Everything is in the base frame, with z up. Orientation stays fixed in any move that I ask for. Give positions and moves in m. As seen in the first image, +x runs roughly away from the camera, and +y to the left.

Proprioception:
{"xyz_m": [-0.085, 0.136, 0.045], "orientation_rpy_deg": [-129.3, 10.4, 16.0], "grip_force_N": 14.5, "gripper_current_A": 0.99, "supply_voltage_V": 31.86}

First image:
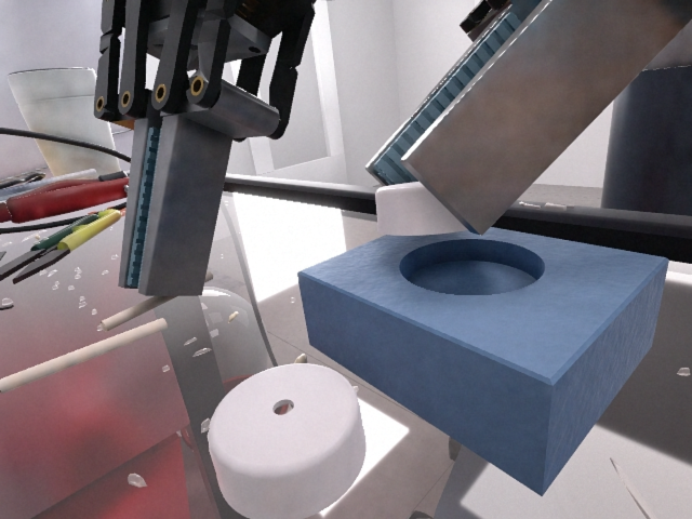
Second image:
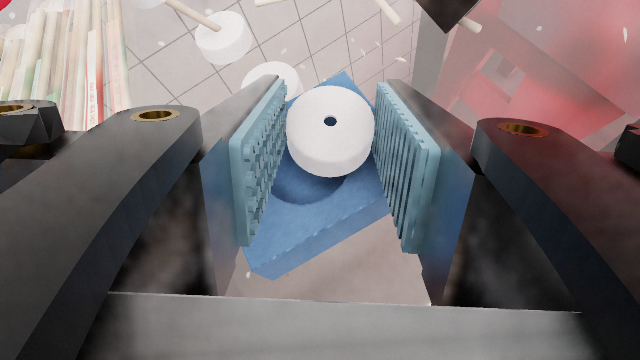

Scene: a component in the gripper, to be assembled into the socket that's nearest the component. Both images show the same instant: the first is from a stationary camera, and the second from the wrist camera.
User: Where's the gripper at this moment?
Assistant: [-0.085, 0.136, 0.045]
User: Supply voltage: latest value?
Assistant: 31.86 V
